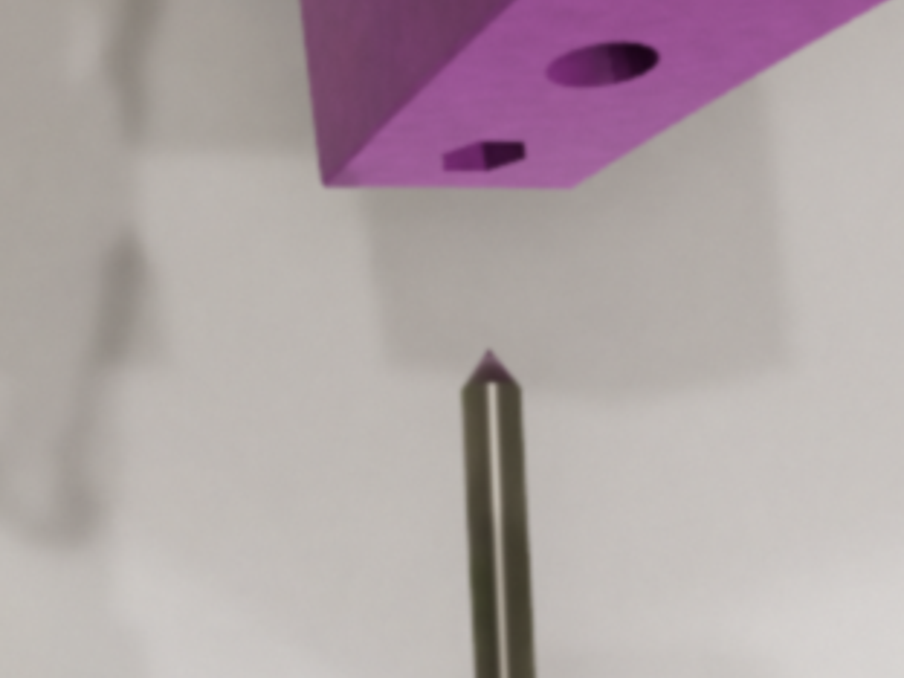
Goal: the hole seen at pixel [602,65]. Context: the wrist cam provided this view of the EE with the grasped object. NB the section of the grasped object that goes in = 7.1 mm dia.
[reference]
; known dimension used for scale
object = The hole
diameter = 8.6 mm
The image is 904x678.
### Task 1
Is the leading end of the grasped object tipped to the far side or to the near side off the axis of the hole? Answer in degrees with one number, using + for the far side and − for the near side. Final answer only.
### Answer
4
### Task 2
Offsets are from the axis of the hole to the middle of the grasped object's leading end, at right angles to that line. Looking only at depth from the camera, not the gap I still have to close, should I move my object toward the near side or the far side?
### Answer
Toward the near side.
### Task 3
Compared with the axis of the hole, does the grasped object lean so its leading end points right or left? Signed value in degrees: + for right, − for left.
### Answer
5
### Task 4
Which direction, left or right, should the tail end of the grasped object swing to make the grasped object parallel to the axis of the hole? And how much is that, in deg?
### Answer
Right, 5°
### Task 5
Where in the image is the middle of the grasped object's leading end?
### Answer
[488, 348]
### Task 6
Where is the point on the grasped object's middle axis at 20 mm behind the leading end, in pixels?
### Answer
[502, 617]
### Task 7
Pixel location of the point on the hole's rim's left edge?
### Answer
[545, 73]
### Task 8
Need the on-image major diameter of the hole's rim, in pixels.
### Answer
114 px
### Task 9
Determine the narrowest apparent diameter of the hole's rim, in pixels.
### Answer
42 px
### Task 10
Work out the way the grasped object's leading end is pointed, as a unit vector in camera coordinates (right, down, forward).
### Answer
[-0.05, -1.00, -0.01]
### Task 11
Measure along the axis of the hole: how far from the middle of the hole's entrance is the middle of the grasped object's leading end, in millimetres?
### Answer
20.2 mm
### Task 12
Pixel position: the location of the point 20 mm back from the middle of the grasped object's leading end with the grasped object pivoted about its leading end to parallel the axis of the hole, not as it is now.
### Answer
[528, 614]
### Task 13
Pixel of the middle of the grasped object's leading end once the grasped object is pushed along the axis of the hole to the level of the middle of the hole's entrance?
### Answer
[451, 98]
